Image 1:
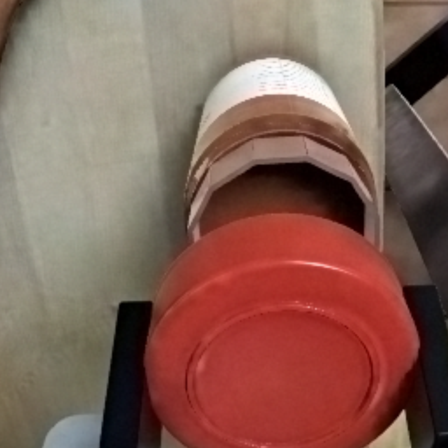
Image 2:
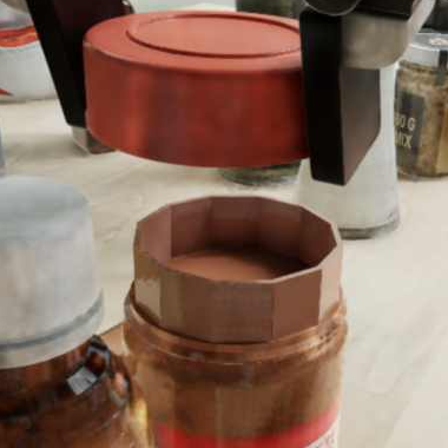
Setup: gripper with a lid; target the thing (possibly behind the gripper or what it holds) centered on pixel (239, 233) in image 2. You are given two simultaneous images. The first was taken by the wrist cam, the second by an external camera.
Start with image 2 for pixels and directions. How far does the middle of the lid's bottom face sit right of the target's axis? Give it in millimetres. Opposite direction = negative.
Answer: -4.9
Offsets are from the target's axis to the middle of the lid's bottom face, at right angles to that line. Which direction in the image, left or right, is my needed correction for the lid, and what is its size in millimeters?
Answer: Right, 4.9 mm
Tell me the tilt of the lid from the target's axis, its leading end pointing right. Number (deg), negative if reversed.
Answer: 0
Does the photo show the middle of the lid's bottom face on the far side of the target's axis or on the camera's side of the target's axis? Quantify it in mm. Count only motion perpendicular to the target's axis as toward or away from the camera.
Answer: 2.5 mm to the camera's side
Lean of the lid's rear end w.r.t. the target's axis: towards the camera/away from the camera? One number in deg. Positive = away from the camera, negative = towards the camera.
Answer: -1
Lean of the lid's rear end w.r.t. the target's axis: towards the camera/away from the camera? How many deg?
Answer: 1° towards
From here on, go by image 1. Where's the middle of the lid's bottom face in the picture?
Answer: (278, 327)
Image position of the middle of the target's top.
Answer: (285, 247)
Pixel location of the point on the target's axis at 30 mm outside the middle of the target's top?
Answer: (292, 315)
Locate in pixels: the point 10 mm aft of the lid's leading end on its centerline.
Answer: (280, 356)
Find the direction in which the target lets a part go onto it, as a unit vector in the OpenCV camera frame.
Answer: [0.03, -0.45, 0.89]
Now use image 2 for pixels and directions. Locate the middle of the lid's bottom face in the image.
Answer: (219, 122)
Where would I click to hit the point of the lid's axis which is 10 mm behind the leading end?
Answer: (219, 76)
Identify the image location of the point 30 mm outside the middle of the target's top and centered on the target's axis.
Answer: (241, 110)
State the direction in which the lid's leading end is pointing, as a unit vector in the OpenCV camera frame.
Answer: [-0.07, 0.88, 0.46]
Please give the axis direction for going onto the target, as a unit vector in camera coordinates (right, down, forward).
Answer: [-0.06, 0.89, 0.45]
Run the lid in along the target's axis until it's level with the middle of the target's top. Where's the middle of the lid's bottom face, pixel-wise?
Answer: (218, 237)
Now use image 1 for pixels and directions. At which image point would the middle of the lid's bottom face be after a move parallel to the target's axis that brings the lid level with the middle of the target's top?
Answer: (273, 263)
